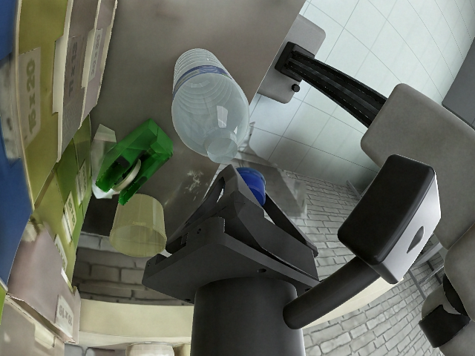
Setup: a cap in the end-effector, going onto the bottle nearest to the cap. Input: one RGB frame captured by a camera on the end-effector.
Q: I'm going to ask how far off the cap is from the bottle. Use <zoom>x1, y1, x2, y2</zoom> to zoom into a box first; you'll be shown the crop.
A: <zoom>170, 120, 280, 230</zoom>
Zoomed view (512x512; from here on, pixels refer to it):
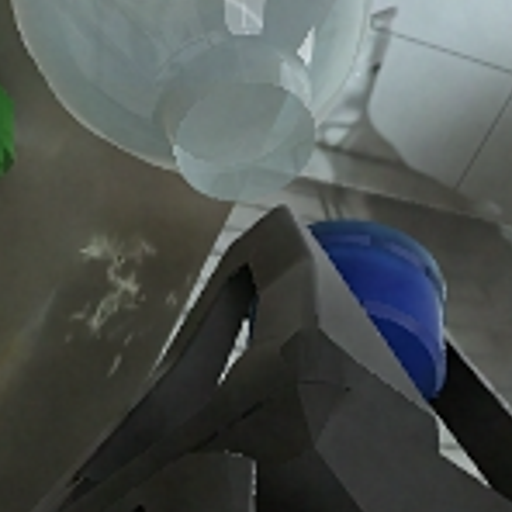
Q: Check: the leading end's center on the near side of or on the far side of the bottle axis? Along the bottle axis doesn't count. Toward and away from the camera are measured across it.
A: Far side
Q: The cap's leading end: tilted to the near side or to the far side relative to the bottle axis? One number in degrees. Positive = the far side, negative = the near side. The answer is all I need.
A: +4.7
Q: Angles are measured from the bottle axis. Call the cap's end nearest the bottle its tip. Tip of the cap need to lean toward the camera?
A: Yes
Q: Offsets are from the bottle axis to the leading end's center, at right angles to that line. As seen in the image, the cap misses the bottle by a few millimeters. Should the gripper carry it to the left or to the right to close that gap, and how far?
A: To the left, 7.9 mm
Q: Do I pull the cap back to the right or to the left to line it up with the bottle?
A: left
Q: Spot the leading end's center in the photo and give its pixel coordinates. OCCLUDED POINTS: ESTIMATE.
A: [346, 297]
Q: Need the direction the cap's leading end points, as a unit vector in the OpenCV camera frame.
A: [0.04, -0.65, 0.76]
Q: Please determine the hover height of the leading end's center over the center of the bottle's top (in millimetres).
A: 22.9 mm
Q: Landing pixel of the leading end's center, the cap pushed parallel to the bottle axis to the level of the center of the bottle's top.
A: [317, 218]
